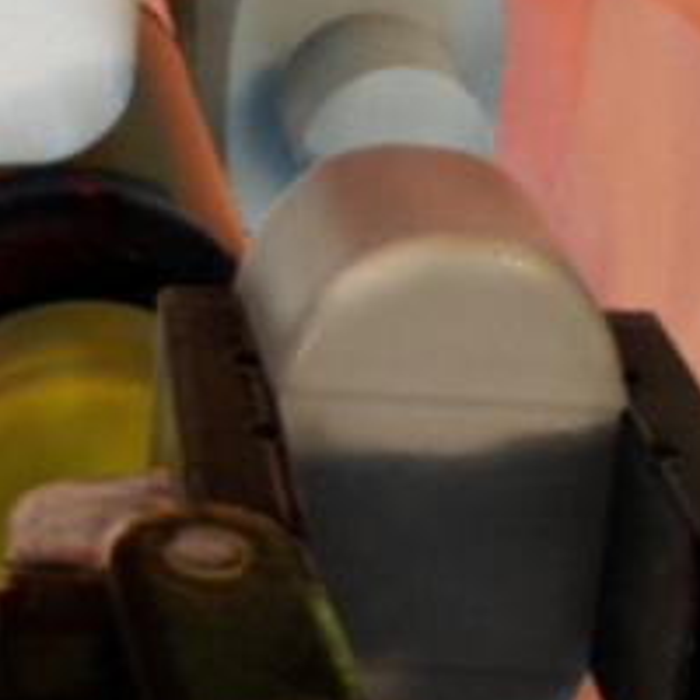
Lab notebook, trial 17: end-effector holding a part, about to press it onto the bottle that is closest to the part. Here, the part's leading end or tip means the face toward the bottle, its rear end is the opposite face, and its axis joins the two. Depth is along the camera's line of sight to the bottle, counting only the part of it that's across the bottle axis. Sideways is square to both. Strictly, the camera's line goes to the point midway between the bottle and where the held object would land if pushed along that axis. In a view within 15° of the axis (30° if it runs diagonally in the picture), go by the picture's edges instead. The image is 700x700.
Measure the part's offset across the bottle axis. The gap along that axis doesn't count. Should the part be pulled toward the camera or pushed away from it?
pulled
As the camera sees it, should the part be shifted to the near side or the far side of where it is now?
the near side
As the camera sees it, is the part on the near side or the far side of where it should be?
the far side
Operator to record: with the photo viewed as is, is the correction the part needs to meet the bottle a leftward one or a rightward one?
Rightward
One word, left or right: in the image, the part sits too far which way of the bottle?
left
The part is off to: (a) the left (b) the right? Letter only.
a
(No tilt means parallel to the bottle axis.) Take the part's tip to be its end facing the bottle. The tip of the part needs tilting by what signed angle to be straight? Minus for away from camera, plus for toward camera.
+7°
